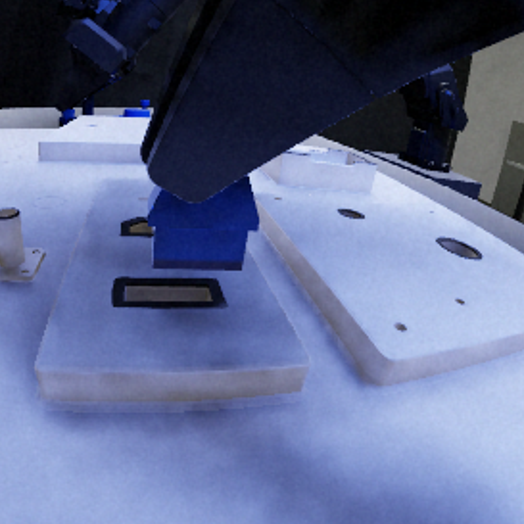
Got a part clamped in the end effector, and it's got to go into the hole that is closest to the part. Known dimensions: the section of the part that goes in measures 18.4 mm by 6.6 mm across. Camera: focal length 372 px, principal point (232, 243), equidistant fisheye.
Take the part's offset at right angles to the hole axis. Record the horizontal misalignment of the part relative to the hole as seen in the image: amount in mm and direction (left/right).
5.6 mm right
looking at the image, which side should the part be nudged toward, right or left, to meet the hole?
left
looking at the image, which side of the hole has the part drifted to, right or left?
right
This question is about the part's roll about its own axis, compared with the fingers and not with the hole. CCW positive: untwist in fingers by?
+6°
